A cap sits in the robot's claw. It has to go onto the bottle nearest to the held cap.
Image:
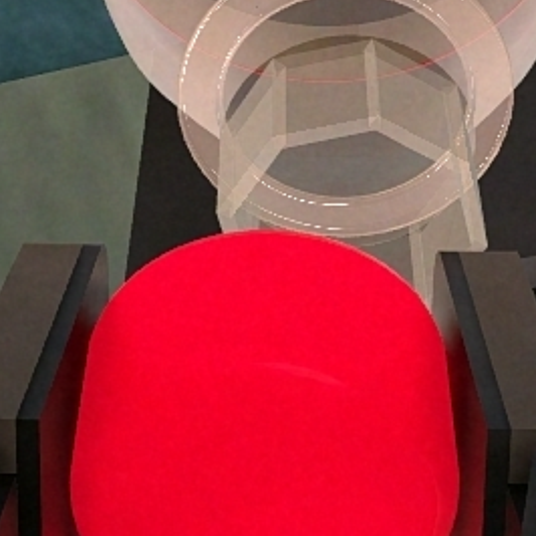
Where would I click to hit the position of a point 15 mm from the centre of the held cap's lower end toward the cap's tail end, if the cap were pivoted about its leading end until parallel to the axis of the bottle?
(264, 493)

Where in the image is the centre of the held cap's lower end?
(266, 363)

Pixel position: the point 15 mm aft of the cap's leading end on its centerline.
(264, 495)

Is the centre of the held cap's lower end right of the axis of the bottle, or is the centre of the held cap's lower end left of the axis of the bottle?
left

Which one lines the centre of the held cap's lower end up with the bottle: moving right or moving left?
right

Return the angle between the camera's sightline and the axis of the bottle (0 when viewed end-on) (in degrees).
36°

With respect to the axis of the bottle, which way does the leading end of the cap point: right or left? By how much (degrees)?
0°

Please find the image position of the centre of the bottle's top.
(352, 229)

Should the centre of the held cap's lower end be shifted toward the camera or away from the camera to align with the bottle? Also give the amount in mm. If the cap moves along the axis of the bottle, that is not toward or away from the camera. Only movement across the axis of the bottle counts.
toward, 2.8 mm

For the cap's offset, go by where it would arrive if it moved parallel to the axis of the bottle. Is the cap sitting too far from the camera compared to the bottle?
Yes

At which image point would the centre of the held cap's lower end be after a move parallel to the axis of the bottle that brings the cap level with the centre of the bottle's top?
(269, 255)

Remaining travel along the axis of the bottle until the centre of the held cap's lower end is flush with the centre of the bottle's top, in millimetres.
14.6 mm

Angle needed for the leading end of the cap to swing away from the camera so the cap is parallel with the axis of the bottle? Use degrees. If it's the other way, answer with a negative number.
+1

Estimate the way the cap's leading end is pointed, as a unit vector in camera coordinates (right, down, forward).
[-0.01, -0.55, 0.84]
